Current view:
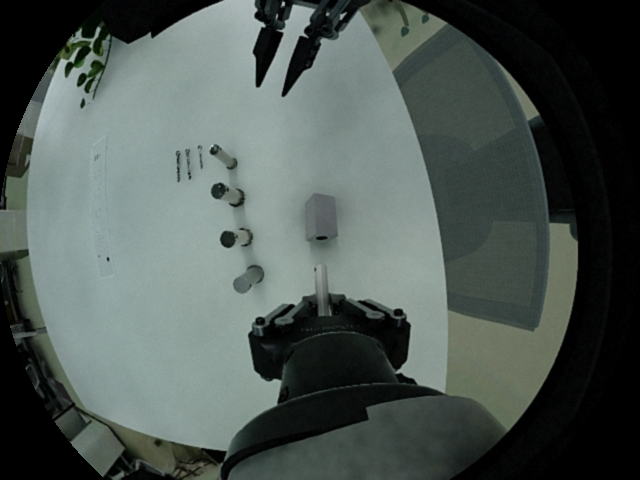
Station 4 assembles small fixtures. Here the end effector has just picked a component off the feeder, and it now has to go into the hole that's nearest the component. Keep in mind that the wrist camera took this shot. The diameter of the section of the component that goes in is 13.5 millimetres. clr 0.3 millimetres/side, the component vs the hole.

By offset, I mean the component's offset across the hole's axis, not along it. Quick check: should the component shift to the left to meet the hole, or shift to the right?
It should shift to the right.
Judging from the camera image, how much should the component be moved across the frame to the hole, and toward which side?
3 mm toward the right
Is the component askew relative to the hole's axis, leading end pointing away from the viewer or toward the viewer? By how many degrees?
away, 11 degrees
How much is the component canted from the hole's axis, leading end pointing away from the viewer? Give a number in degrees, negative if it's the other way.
11
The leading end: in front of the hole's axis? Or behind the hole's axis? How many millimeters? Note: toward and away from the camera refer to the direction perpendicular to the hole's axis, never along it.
Unclear from this view: somewhere between 8 mm in front and 8 mm behind. A closer look or another angle would help.
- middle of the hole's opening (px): [321, 238]
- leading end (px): [320, 266]
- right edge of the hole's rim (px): [327, 237]
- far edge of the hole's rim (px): [321, 239]
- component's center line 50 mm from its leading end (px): [323, 312]
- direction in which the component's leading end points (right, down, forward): [-0.05, -0.88, 0.47]
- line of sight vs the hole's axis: 72 degrees
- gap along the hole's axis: 34 mm
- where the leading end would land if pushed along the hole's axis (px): [319, 236]
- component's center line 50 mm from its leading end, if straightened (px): [322, 313]
